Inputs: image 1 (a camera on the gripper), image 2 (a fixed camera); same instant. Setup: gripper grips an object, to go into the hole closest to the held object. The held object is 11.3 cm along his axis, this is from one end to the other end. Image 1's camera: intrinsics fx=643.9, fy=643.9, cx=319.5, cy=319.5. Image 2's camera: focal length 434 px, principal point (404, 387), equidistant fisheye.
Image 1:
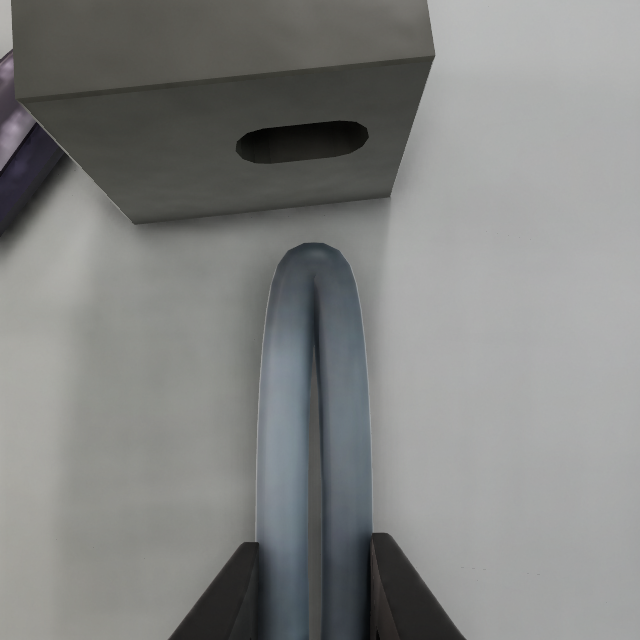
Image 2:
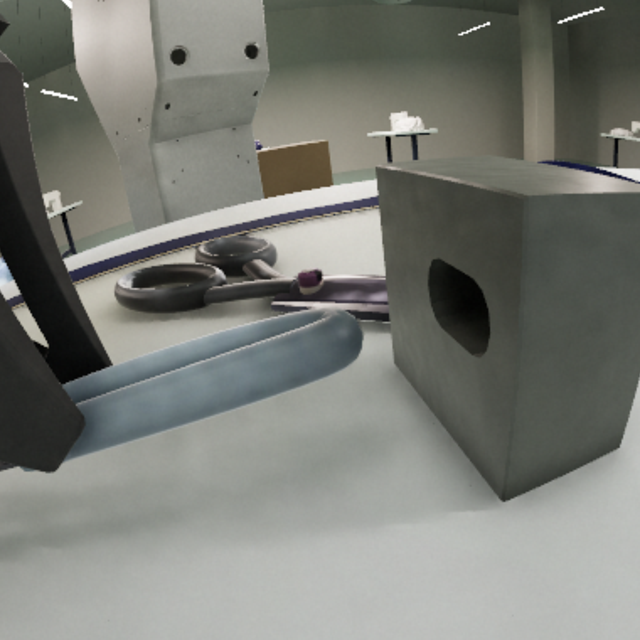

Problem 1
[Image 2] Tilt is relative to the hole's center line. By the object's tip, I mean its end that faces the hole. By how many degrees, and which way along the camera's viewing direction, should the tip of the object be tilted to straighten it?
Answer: 7° away from the camera
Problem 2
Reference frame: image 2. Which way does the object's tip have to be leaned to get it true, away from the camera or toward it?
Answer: Away
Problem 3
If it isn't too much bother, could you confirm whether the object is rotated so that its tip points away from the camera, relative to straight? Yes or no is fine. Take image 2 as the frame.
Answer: No
